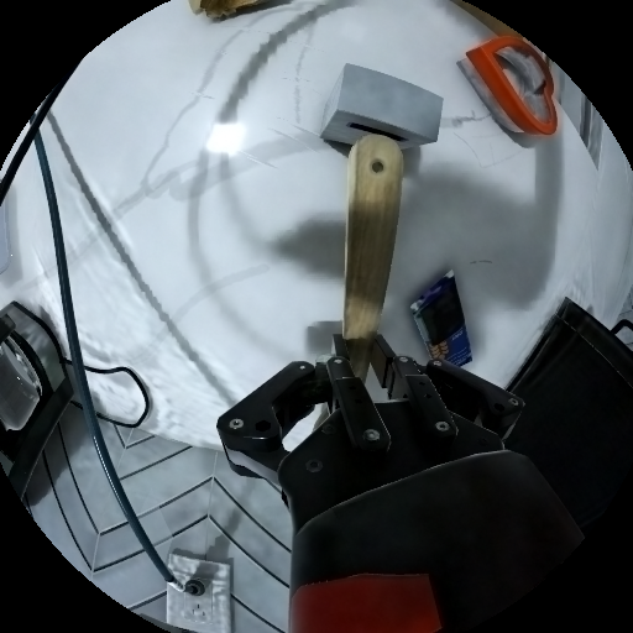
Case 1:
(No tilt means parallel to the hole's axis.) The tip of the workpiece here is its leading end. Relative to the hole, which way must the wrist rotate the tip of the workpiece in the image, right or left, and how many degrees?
Right, 8 degrees

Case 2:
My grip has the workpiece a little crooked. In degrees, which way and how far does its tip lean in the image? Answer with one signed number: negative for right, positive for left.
8°

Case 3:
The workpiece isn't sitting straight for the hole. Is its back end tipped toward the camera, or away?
Away

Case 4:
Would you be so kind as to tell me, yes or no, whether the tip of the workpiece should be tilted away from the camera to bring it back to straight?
Yes
